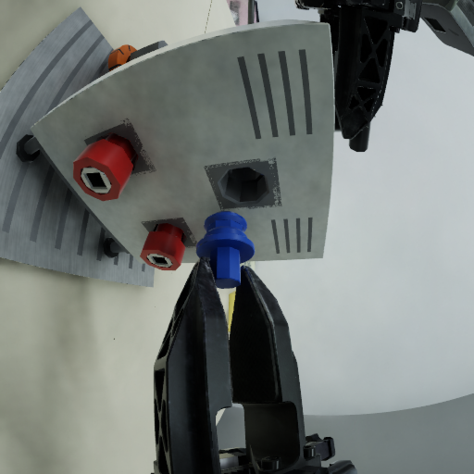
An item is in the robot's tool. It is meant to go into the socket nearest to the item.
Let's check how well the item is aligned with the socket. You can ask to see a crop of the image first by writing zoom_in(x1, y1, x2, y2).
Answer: zoom_in(130, 120, 330, 320)
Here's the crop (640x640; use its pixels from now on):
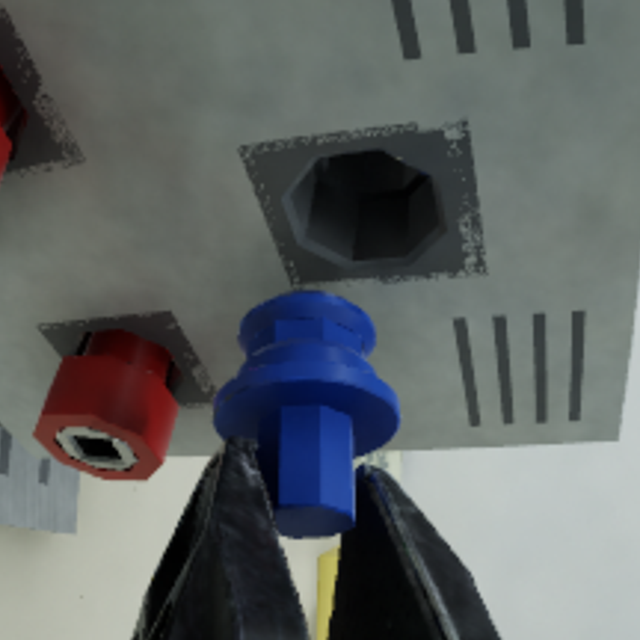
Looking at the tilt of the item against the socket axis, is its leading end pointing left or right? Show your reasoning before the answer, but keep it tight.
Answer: Leading end at [306, 323]
20 mm back along its center line: [306, 460]
If it were straight, that would be at [285, 453]
The difference has a component of 21.5 px right
At about 8.47 px/mm, that's 21.5 / 8.47 = 2.5 mm
Its rear end leans asin(2.5 / 20) = 7° that way, so its leading end points left
Answer: left
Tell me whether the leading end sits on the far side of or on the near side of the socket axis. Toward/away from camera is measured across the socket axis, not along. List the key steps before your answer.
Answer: Leading end at [306, 323], socket at [365, 211]
Gap along the axis ≈ 11.0 mm
Pushed straight in, it lands at [316, 264]
Its miss has a component of 58.6 px to the far side
Scale that way ≈ 5.27 px/mm
Offset = 58.6 / 5.27 = 11.1 mm
Answer: far side
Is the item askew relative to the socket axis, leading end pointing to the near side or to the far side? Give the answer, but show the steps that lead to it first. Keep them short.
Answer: Leading end at [306, 323]
20 mm back along its center line: [306, 460]
If it were straight, that would be at [285, 453]
The difference has a component of 6.0 px to the far side
At about 4.14 px/mm, that's 6.0 / 4.14 = 1.4 mm
Its rear end leans asin(1.4 / 20) = 4° that way, so its leading end points to the near side
Answer: near side
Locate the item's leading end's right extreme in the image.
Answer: [370, 325]
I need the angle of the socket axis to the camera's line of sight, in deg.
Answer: 41 degrees
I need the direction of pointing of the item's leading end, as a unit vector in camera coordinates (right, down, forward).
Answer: [-0.02, -0.85, 0.52]
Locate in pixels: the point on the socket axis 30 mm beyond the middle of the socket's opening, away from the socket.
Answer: [342, 400]
